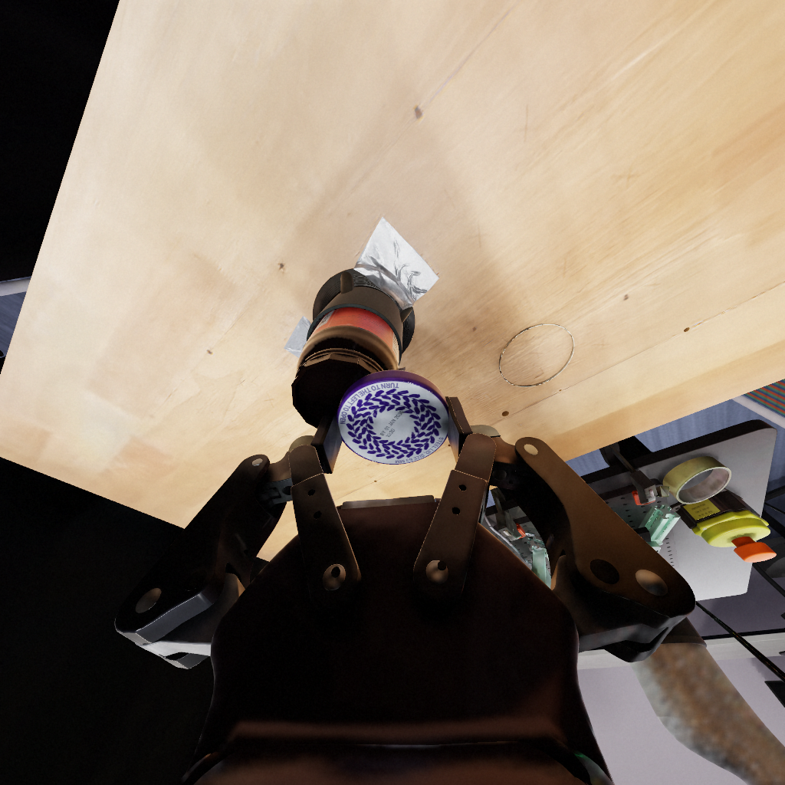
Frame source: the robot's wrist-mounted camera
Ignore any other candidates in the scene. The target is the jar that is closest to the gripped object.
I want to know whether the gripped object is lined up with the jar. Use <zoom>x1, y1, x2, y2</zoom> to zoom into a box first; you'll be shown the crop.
<zoom>210, 290, 530, 610</zoom>
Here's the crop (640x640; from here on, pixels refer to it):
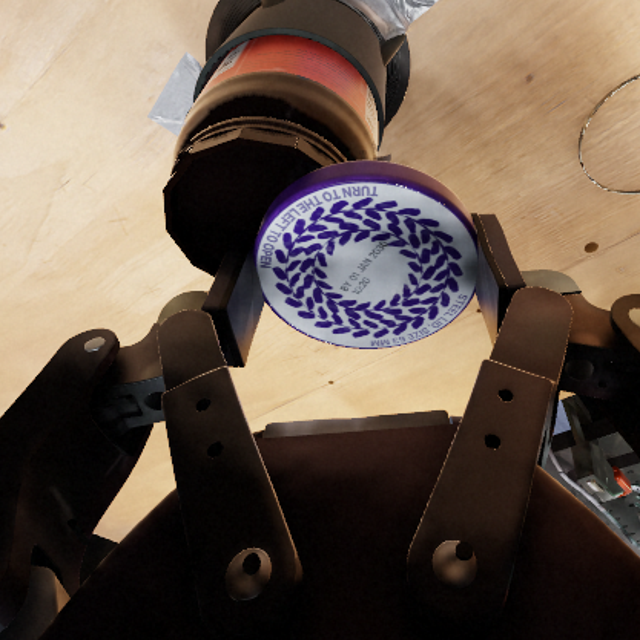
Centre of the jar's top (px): (261, 225)
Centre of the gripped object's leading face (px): (367, 253)
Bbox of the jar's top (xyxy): [163, 139, 357, 293]
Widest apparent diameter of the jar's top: 197 px
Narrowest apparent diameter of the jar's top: 149 px
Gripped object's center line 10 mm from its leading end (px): (367, 275)
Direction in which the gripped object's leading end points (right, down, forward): [0.01, -0.57, 0.82]
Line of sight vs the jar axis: 40.0°
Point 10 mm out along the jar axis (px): (254, 246)
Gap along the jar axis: 4.9 mm
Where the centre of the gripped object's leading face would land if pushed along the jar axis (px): (367, 242)
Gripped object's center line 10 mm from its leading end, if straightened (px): (367, 276)
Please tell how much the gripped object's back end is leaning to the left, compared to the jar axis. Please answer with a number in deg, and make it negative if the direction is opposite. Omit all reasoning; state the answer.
-0.1
